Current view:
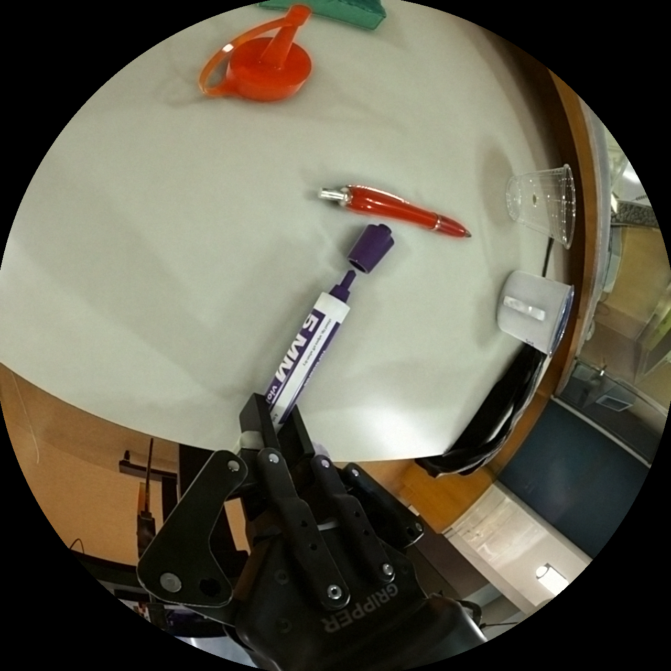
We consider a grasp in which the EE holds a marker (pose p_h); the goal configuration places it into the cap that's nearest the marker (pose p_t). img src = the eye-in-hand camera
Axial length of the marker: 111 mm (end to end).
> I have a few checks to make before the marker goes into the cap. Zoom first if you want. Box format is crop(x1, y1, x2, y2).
crop(300, 230, 400, 330)
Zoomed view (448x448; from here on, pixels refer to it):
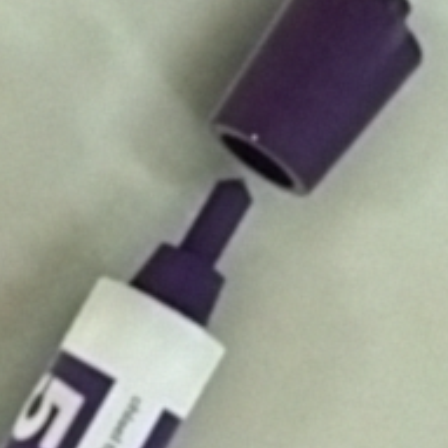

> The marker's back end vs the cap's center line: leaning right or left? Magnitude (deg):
right, 5.4°

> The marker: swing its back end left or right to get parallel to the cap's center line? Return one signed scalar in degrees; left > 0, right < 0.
5.4

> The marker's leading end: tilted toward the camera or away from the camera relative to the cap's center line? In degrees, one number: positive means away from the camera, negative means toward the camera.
1.9

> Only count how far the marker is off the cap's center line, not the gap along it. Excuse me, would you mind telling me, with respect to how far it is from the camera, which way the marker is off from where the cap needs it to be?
Too near the camera

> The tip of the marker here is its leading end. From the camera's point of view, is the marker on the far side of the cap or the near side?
The near side

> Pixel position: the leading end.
[243, 177]

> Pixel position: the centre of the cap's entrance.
[257, 160]

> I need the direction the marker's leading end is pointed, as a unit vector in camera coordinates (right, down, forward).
[0.50, -0.86, -0.04]

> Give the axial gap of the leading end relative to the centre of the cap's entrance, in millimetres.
4 mm

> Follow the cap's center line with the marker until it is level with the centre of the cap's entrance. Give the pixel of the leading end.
[260, 154]

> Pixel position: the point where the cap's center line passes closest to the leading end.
[240, 183]
